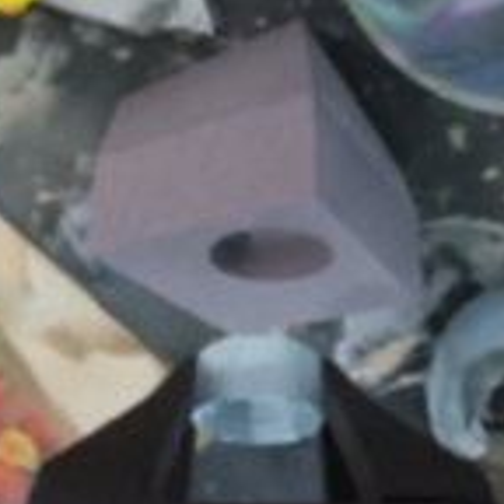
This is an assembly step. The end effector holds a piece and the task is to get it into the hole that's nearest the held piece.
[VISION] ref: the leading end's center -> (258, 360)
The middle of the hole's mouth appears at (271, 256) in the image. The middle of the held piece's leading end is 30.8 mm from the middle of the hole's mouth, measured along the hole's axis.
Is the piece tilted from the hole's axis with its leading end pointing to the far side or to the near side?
far side
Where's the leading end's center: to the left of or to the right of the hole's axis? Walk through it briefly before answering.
Leading end at (258, 360), hole at (271, 256)
Gap along the axis ≈ 30.8 mm
Pushed straight in, it lands at (260, 247)
Its miss has a component of 11.1 px left
Scale that way ≈ 3.8 px/mm
Offset = 11.1 / 3.8 = 2.9 mm
Answer: left
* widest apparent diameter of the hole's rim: 126 px
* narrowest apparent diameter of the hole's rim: 53 px
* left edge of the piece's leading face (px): (197, 360)
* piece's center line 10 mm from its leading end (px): (258, 398)
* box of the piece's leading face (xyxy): [197, 332, 319, 385]
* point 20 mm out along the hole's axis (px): (270, 327)
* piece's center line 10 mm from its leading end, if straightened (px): (258, 400)
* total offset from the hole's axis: 6.4 mm
